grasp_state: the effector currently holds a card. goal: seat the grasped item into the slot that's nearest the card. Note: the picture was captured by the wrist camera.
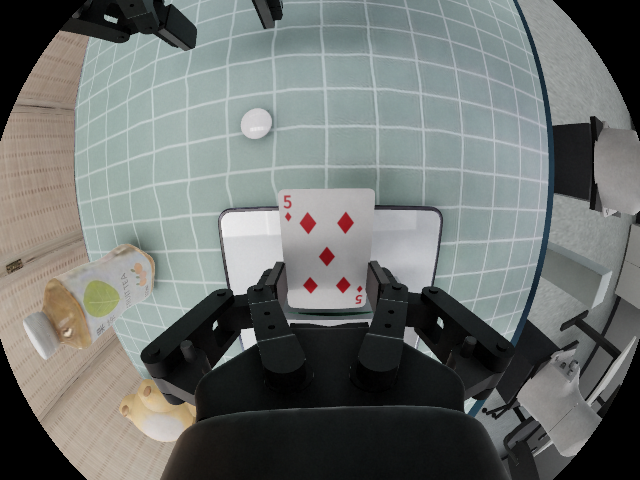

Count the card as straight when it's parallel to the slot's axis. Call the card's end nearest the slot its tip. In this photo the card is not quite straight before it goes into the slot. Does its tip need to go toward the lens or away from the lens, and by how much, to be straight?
Toward the lens, 8°
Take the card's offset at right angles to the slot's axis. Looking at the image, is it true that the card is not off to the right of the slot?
Yes
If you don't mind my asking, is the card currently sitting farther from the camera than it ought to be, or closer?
closer
